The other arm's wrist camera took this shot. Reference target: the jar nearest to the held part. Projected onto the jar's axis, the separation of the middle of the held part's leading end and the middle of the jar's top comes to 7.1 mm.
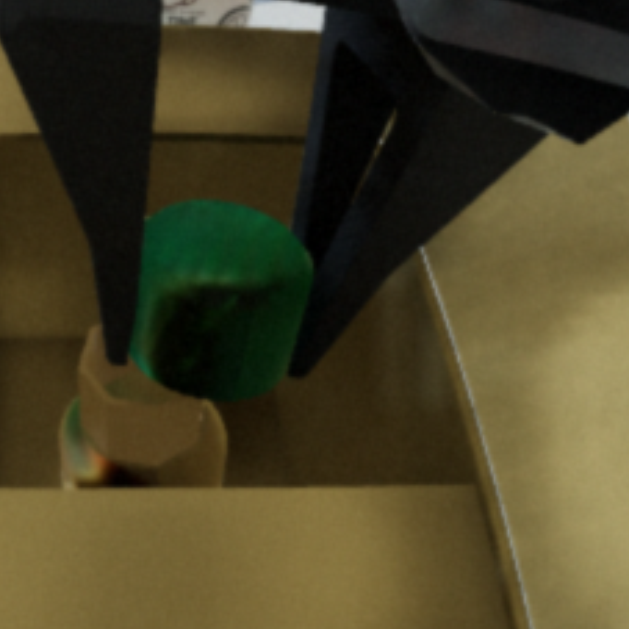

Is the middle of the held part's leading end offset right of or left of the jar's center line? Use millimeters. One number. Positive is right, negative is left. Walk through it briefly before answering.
Leading end at (207, 341), jar at (145, 357)
Gap along the axis ≈ 7.1 mm
Pushed straight on, it lands at (204, 366)
Its miss has a component of 59.1 px right
Scale that way ≈ 5.1 px/mm
Offset = 59.1 / 5.1 = 11.6 mm
So: 11.6

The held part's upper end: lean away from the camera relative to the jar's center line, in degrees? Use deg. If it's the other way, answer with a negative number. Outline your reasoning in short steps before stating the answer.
If it were straight, the held part would be seen about 42° from end-on
It's seen about 49° from end-on
Its upper end leans 49 - 42 = 7° away from the camera, so its leading end points toward the camera
So: 7

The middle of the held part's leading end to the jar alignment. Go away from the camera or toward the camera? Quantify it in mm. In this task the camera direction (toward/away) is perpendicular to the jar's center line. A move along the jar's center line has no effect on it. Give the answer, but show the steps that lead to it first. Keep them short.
Leading end at (207, 341), jar at (145, 357)
Gap along the axis ≈ 7.1 mm
Pushed straight on, it lands at (204, 366)
Its miss has a component of 3.2 px toward the camera
Scale that way ≈ 3.87 px/mm
Offset = 3.2 / 3.87 = 0.8 mm
So: away, 0.8 mm
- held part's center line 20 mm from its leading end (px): (225, 257)
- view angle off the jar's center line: 41°
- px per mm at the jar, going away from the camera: 3.8
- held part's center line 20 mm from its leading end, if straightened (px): (217, 265)
